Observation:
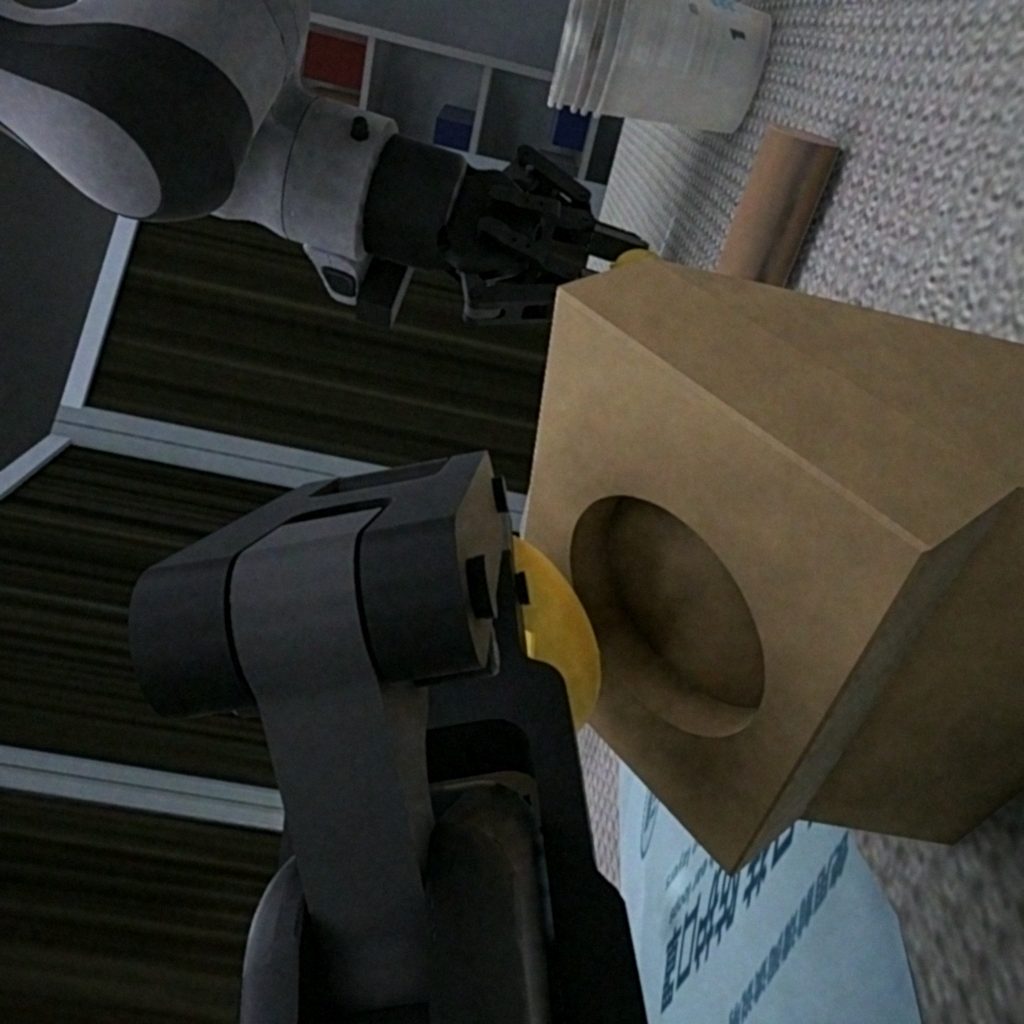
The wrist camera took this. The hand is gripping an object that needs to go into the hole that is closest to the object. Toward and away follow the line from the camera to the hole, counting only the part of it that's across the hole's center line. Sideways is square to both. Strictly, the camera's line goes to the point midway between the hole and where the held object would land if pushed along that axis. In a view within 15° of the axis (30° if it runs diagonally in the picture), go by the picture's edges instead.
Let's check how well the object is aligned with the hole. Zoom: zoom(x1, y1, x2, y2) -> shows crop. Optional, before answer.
zoom(330, 310, 890, 870)
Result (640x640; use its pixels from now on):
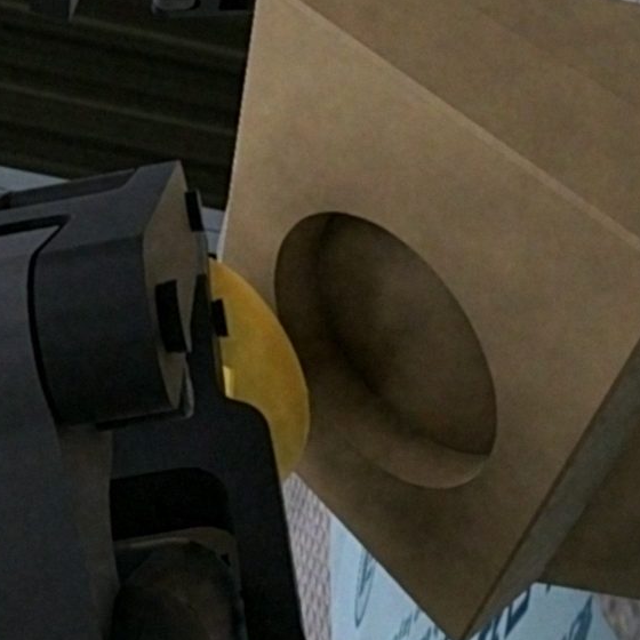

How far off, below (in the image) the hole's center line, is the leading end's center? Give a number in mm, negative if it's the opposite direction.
-11.0

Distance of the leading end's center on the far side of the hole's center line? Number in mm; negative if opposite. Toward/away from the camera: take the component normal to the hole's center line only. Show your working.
Leading end at (243, 351), hole at (373, 351)
Gap along the axis ≈ 8.3 mm
Pushed straight in, it lands at (279, 331)
Its miss has a component of 69.9 px farther from the camera
Scale that way ≈ 3.16 px/mm
Offset = 69.9 / 3.16 = 22.1 mm
Final answer: 22.1
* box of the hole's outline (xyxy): [274, 211, 496, 488]
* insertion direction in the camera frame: [0.79, -0.38, 0.49]
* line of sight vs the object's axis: 63 degrees
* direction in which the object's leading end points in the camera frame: [0.79, -0.38, 0.48]
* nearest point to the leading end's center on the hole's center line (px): (335, 375)
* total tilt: 1 degree
